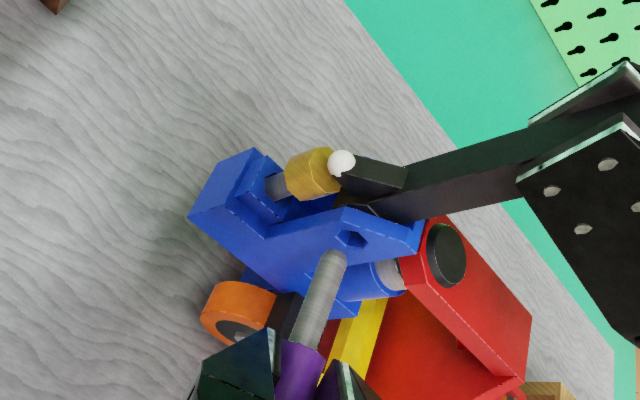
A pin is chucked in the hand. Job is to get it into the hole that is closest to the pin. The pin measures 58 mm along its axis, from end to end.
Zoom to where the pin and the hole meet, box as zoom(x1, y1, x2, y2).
zoom(270, 220, 420, 370)
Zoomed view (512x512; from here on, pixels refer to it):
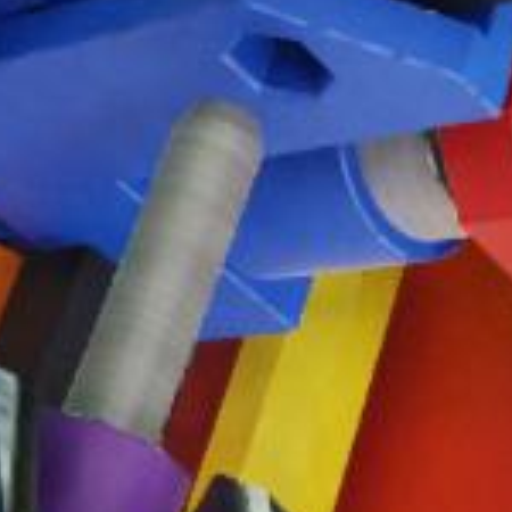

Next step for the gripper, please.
Tilt the pin's tail end 6° toward the camera, pivoting on its leading end. Shift the pin 3 mm right. Then slide it straight in.
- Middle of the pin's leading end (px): (227, 115)
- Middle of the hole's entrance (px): (278, 66)
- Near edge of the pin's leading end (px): (233, 100)
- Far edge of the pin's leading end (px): (222, 131)
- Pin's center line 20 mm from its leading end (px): (147, 327)
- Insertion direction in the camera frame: [0.33, -0.77, 0.55]
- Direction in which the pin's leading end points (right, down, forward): [0.34, -0.82, 0.46]
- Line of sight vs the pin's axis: 67°
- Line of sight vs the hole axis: 59°
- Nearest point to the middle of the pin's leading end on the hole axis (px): (255, 128)
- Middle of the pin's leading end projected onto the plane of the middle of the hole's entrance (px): (251, 54)
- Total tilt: 6°
